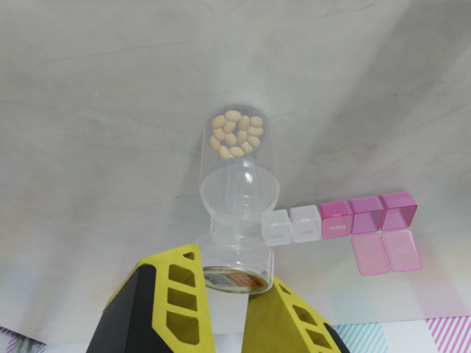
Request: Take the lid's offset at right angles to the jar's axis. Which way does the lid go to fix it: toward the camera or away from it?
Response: Away from the camera, 12 mm.

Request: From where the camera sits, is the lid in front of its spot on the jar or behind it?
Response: in front

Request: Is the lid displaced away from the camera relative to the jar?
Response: No

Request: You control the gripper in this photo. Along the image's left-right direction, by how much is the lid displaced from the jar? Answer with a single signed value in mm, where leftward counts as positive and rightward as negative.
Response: +4 mm

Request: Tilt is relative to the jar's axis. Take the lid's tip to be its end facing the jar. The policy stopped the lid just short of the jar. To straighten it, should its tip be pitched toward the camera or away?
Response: Its tip should be pitched away from the camera.

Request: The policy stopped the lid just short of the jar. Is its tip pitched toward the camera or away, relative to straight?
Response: Its tip is pitched toward the camera.

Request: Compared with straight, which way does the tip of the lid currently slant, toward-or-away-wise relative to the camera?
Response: Toward the camera

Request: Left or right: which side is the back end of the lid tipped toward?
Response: Left
